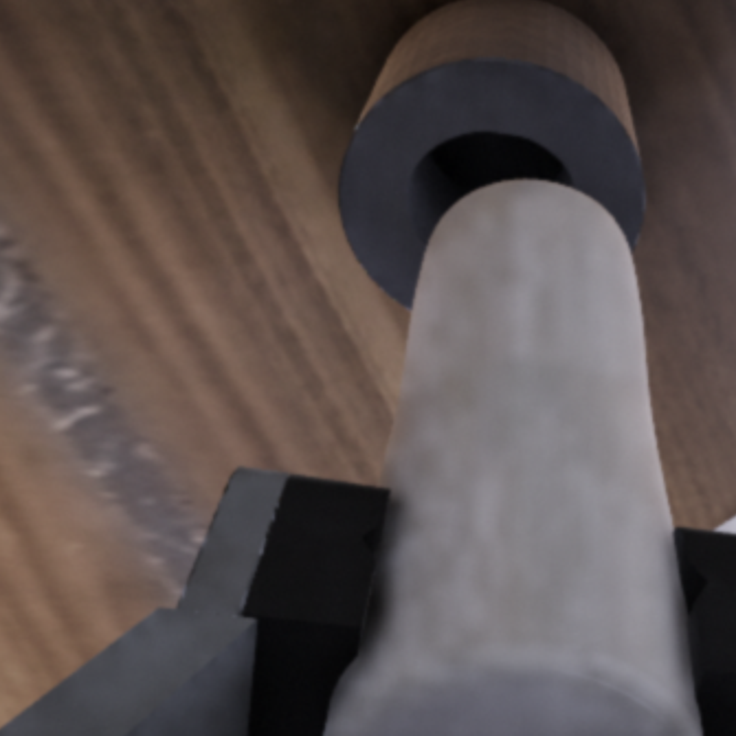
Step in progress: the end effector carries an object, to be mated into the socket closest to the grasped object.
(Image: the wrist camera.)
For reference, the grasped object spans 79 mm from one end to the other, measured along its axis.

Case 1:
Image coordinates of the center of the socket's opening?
(492,204)
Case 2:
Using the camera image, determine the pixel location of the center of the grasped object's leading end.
(529,259)
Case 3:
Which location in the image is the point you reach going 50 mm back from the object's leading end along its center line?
(521,509)
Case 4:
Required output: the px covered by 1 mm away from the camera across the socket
4.7
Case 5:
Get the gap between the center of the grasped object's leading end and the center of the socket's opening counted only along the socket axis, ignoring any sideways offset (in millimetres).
34.6 mm
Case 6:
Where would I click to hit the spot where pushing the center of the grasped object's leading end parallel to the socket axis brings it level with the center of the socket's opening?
(532,164)
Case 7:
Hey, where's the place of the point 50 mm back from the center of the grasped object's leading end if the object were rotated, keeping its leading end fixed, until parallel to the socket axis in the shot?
(522,500)
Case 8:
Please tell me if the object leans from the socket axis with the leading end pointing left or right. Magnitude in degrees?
0 degrees
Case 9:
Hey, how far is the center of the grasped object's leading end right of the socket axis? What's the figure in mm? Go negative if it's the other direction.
+6.9
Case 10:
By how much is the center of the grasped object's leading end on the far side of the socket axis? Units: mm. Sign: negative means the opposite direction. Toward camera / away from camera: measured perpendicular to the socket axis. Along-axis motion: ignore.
-8.8
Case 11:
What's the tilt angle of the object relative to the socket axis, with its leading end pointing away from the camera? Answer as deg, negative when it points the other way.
-1
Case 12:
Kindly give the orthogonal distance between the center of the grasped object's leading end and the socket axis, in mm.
11.2 mm
